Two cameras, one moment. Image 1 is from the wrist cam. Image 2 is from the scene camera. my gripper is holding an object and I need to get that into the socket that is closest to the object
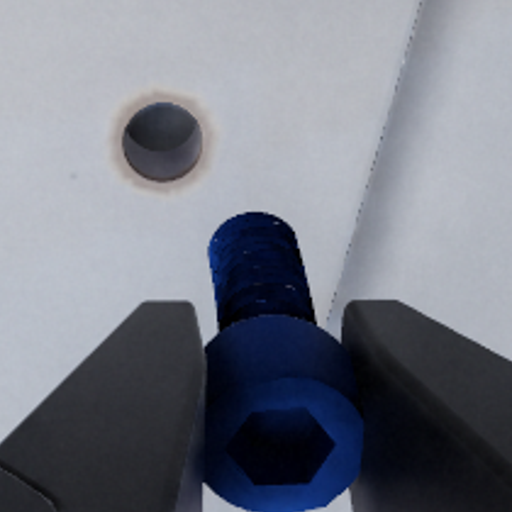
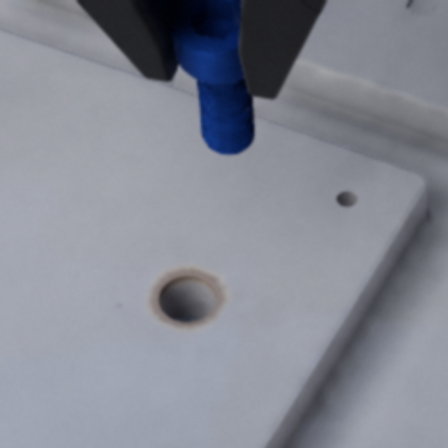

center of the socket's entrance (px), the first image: (162, 142)
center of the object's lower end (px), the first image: (253, 247)
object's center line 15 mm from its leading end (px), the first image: (266, 343)
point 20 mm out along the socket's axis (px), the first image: (168, 208)
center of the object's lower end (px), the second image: (228, 133)
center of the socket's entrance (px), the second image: (187, 298)
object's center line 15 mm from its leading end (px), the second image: (221, 72)
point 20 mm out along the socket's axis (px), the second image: (183, 214)
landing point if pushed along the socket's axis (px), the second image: (233, 291)
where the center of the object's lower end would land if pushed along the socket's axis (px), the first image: (223, 117)
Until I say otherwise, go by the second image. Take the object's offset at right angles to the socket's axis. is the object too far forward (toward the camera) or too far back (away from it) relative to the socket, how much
too far back, 1 mm
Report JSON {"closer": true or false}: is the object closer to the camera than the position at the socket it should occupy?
{"closer": false}
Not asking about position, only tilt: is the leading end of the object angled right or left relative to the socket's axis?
right
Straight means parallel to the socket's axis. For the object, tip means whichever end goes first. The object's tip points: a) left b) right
b
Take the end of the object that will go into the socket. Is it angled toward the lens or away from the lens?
Away from the lens
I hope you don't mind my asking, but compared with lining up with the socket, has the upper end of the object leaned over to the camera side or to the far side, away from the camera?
Camera side
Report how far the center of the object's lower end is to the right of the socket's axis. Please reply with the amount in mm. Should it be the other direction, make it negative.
7
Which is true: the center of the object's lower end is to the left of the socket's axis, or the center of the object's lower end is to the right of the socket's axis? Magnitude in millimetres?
7 mm right
